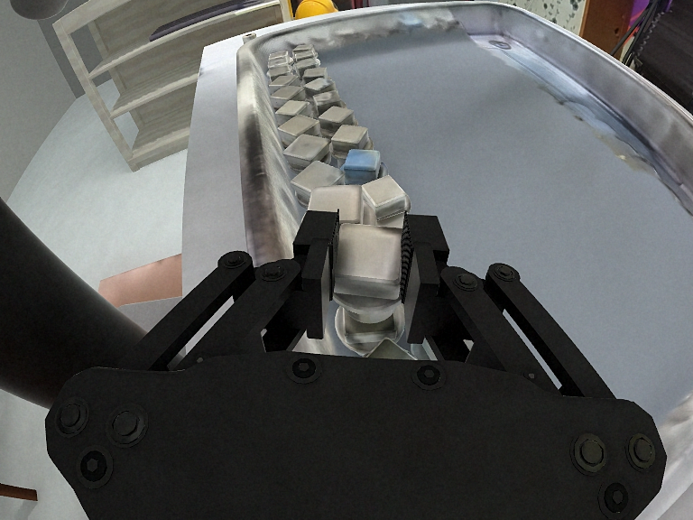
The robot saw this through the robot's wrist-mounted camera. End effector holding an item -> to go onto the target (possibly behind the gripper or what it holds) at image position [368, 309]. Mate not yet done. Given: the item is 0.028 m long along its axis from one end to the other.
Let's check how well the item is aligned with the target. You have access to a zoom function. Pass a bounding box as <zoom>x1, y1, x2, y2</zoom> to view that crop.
<zoom>260, 230, 420, 390</zoom>
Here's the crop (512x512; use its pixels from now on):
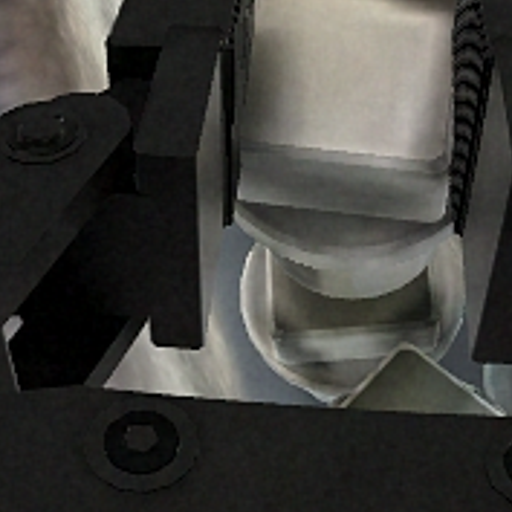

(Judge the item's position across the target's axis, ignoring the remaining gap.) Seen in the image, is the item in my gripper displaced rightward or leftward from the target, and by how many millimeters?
Rightward, 0.8 mm

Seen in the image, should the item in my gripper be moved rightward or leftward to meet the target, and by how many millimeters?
Leftward, 0.8 mm

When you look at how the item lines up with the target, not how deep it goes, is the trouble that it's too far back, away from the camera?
Yes

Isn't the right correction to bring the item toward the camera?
Yes

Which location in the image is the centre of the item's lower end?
[353, 220]

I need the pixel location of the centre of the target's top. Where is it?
[349, 253]

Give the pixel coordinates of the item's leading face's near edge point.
[361, 302]

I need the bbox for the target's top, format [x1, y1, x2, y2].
[264, 174, 440, 336]

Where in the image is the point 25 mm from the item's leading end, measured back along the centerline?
[349, 86]

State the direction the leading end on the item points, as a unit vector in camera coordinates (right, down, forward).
[0.07, 0.57, 0.82]

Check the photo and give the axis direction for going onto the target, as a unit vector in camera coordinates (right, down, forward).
[0.10, 0.57, 0.82]

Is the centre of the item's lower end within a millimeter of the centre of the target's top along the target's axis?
no

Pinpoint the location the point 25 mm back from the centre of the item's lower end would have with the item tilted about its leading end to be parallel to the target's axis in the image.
[341, 88]

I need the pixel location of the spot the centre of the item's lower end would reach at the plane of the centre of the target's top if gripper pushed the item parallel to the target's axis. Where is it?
[354, 235]
